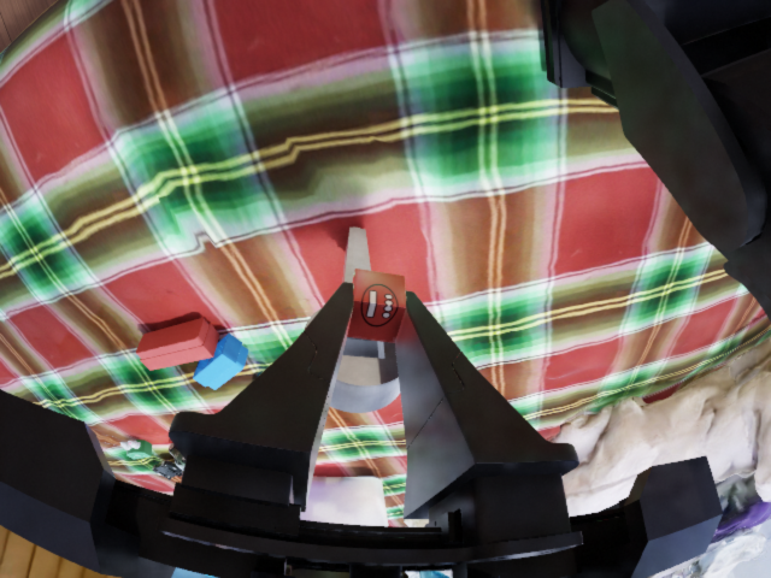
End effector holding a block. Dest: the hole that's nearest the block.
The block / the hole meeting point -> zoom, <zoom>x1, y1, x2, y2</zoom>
<zoom>280, 240, 440, 400</zoom>
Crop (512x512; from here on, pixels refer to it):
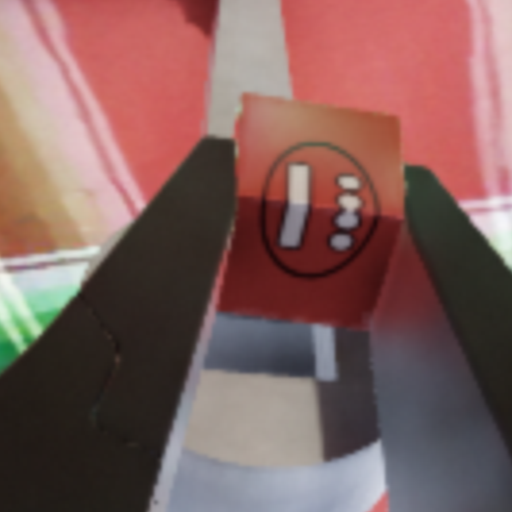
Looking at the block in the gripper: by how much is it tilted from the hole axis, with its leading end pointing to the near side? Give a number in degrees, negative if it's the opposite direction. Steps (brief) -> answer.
If it were straight, the block would be seen about 45° from end-on
It's seen about 46° from end-on
Its back end leans 46 - 45 = 1° to the far side, so its leading end points to the near side
Answer: 1
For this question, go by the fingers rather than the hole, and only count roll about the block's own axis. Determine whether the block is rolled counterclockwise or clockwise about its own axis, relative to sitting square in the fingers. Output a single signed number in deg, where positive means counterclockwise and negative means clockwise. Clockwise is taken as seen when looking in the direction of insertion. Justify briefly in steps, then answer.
Across its leading end, its midline runs from [214, 257] to [369, 278]
Square in the fingers, that would run from [214, 257] to [369, 278]
So it's rolled about 0°
Answer: 0
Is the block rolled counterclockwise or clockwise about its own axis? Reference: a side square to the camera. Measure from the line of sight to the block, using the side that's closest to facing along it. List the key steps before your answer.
Across its leading end, its midline runs from [214, 257] to [369, 278]
Square to the camera, that would run from [216, 248] to [368, 286]
So it's rolled about 9° counterclockwise
Answer: Counterclockwise
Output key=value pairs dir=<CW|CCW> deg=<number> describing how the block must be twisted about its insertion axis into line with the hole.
dir=CCW deg=3
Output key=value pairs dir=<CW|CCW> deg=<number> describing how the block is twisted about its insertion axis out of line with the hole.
dir=CW deg=3
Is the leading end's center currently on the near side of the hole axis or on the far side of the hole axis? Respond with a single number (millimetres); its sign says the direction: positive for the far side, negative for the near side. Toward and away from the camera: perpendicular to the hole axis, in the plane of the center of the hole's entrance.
-4.1
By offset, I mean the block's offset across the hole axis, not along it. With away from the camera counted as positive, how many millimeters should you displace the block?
4.1 mm
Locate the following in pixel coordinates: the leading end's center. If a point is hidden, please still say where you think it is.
[292, 268]
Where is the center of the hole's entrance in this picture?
[258, 318]
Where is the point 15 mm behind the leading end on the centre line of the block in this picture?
[317, 168]
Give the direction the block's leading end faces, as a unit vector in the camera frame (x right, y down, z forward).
[-0.20, 0.75, 0.63]
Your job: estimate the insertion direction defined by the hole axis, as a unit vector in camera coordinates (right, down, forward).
[-0.20, 0.74, 0.64]
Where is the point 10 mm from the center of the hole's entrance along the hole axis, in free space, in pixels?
[272, 262]
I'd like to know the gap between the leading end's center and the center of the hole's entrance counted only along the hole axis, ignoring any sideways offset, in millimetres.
14.1 mm
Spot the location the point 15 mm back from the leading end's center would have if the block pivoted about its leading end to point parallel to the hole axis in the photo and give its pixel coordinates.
[317, 170]
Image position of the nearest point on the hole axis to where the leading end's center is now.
[277, 238]
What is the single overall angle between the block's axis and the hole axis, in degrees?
1 deg
